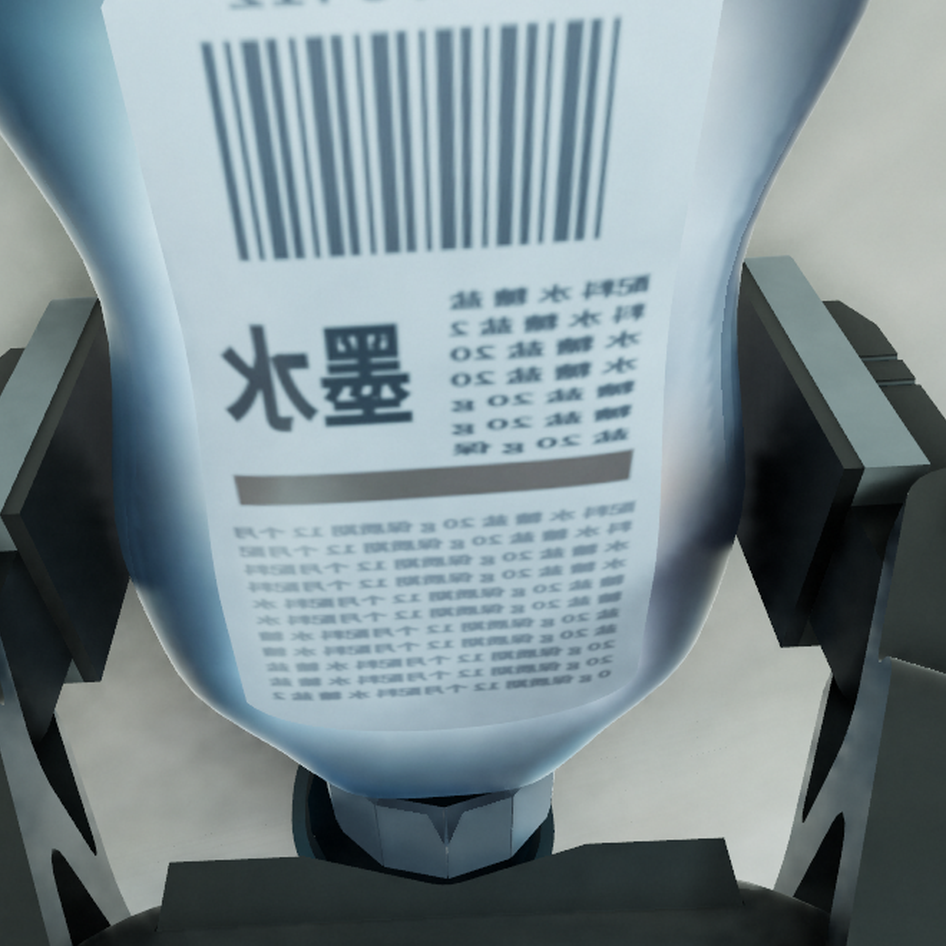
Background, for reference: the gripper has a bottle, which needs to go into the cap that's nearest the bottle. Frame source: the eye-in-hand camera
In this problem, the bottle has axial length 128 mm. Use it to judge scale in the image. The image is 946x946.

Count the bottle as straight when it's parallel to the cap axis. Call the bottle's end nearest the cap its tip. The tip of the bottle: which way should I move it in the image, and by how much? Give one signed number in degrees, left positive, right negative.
5°
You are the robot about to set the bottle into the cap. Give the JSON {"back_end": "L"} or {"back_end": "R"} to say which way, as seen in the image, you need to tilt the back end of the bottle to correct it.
{"back_end": "R"}
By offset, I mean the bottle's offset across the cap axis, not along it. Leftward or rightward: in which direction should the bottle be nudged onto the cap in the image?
Leftward
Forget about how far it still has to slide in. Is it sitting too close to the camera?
No
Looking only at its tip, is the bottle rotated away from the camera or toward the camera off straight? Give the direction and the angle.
Away from the camera, 6°
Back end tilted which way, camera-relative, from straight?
Toward the camera.
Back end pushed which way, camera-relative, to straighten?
Away from the camera.
